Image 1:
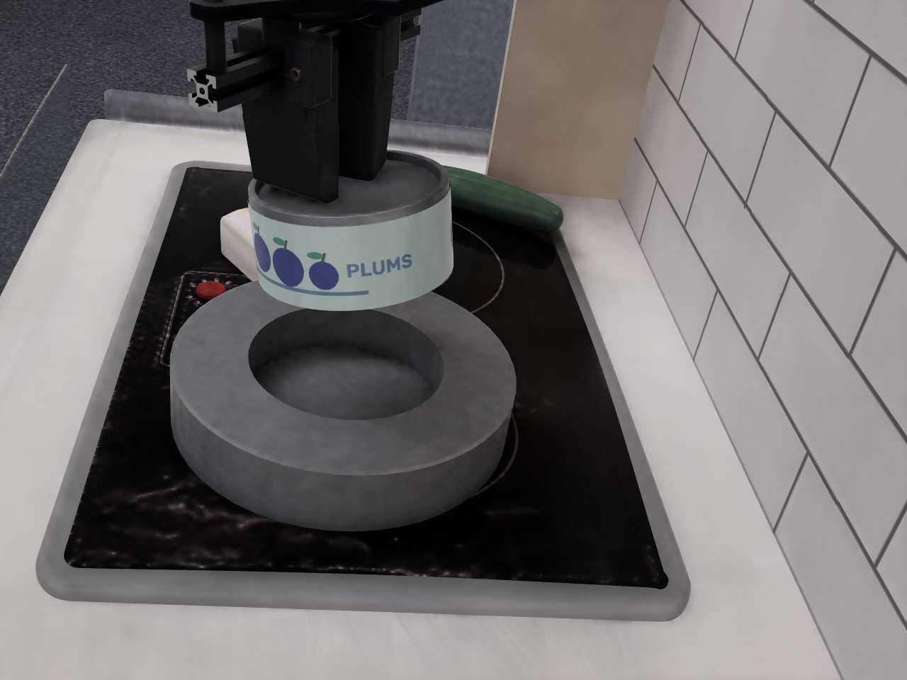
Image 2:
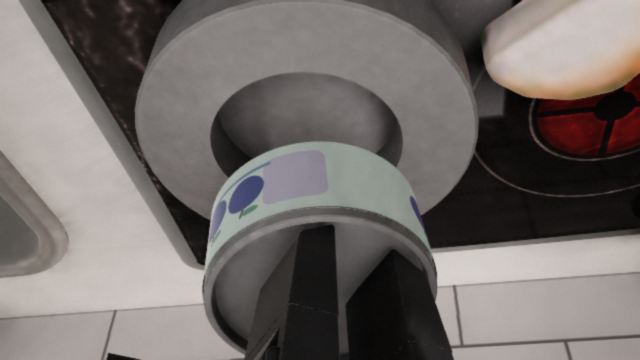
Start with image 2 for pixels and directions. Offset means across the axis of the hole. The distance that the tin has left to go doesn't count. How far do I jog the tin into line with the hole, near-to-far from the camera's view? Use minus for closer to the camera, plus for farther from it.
+0.7 mm
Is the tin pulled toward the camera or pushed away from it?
pulled
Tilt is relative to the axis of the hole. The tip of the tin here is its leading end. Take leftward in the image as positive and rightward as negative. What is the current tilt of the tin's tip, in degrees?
4°
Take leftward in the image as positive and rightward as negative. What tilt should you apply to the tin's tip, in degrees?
-4°
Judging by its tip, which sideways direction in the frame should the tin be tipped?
Right
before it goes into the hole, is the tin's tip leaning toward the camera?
no
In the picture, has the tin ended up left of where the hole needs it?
No
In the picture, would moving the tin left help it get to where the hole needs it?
Yes
